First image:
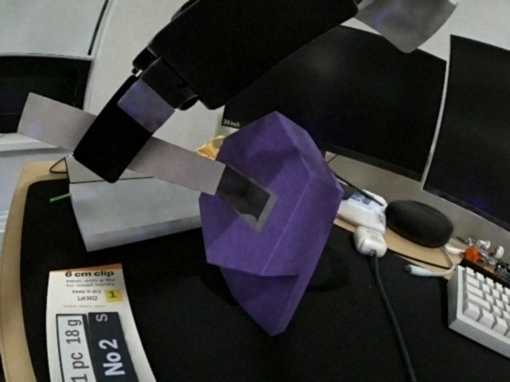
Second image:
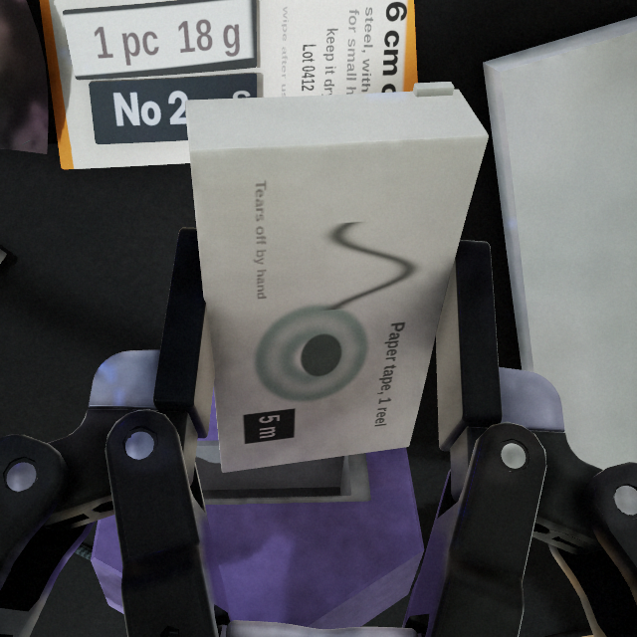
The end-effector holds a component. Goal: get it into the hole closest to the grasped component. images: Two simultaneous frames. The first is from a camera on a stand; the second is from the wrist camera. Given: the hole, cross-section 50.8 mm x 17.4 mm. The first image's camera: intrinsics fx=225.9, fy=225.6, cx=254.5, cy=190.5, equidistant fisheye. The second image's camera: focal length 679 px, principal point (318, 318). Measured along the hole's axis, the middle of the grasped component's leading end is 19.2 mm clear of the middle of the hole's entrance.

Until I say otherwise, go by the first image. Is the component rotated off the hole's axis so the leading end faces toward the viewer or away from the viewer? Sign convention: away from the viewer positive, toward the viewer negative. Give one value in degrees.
1
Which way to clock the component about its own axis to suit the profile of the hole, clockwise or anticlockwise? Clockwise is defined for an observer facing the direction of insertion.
Clockwise
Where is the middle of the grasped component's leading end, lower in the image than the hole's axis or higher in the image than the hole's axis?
Higher
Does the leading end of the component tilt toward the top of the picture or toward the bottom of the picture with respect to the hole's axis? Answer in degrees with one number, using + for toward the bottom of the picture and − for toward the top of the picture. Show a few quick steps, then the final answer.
Leading end at (201, 171)
50 mm back along its center line: (116, 141)
If it were straight, that would be at (115, 143)
The difference has a component of 1.8 px toward the top of the picture
At about 2.06 px/mm, that's 1.8 / 2.06 = 0.9 mm
Its back end leans asin(0.9 / 50) = 1° that way, so its leading end points toward the bottom of the picture
Answer: 1
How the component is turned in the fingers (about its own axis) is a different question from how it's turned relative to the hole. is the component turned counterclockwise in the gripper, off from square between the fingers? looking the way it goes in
yes
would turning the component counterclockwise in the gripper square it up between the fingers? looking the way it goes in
no
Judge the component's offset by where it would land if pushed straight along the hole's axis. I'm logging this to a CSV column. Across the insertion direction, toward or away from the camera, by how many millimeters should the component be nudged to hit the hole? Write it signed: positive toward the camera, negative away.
13.1
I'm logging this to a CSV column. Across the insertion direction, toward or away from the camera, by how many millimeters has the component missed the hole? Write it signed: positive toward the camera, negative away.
-13.1
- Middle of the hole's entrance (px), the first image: (237, 191)
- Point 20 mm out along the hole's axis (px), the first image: (207, 181)
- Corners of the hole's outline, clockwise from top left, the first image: (225, 164), (270, 194), (255, 226), (214, 188)
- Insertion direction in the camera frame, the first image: [0.75, 0.24, 0.62]
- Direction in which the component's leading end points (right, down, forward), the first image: [0.74, 0.25, 0.63]
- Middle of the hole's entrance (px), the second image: (260, 470)
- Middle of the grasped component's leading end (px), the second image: (312, 434)
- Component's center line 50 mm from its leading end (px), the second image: (323, 300)
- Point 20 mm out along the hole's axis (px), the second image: (260, 429)
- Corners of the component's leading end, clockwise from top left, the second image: (216, 422), (393, 399), (409, 447), (222, 474)
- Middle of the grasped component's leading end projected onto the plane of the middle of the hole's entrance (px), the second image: (309, 474)
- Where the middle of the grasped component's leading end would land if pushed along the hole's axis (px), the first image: (228, 180)
